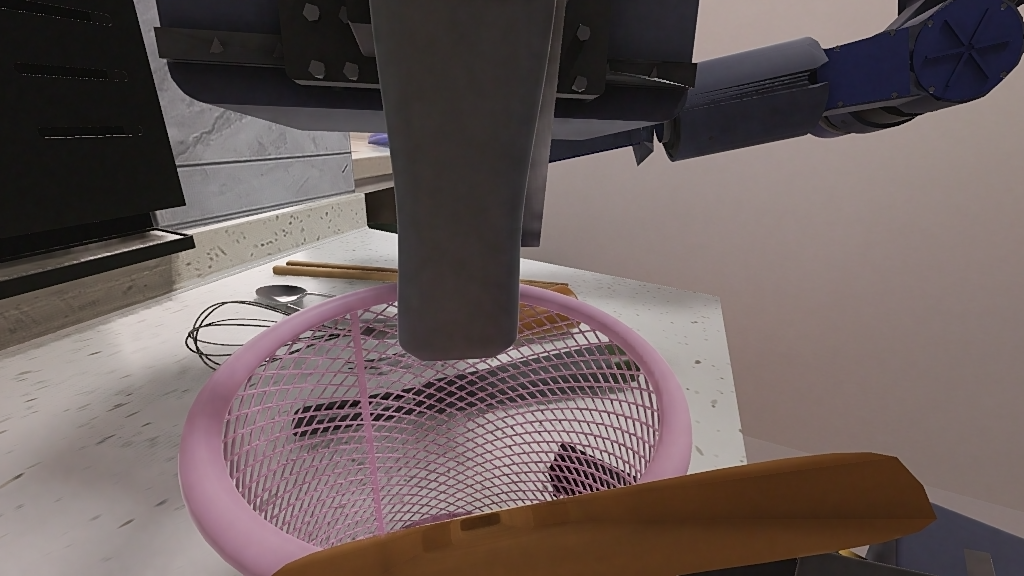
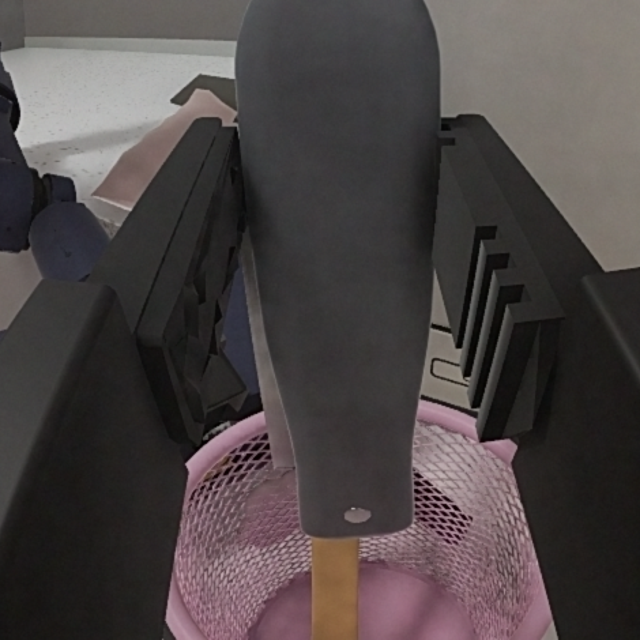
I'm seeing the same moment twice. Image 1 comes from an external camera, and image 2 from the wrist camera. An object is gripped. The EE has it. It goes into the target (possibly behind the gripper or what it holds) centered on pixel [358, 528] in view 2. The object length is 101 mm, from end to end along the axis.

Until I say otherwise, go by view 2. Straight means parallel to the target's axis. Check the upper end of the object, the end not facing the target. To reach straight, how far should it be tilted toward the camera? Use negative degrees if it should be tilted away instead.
3°
